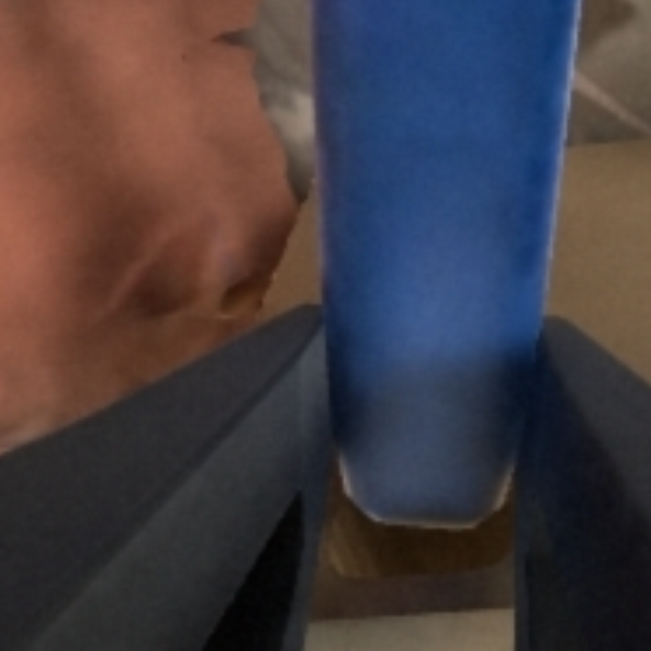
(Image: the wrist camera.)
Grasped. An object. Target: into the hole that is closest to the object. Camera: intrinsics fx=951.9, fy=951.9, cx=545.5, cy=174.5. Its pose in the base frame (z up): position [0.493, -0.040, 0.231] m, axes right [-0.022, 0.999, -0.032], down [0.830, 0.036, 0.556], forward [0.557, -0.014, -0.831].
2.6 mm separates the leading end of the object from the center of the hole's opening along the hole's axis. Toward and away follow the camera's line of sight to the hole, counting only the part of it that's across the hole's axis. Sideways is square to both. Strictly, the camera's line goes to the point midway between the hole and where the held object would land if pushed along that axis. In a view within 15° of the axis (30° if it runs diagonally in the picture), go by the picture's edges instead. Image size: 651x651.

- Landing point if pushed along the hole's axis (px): [432, 520]
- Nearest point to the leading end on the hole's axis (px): [420, 502]
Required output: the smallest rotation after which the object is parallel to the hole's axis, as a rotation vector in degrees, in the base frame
[1, -7, 15]
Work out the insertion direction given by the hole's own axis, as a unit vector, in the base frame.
[0.98, 0.18, 0.00]
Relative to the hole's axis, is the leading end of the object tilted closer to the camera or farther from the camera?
Farther
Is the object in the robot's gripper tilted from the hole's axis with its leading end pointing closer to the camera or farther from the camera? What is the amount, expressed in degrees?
Farther, 12.6°
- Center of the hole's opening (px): [426, 519]
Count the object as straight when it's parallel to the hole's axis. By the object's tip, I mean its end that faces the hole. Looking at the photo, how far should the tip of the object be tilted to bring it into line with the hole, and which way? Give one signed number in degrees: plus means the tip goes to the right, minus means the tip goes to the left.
11.1°
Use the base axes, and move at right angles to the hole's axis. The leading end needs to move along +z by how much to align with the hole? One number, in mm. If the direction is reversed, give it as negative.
0
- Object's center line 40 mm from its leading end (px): [441, 175]
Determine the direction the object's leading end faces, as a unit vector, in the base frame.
[0.99, -0.09, -0.12]
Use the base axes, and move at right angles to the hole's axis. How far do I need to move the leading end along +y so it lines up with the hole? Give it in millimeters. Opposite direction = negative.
-1
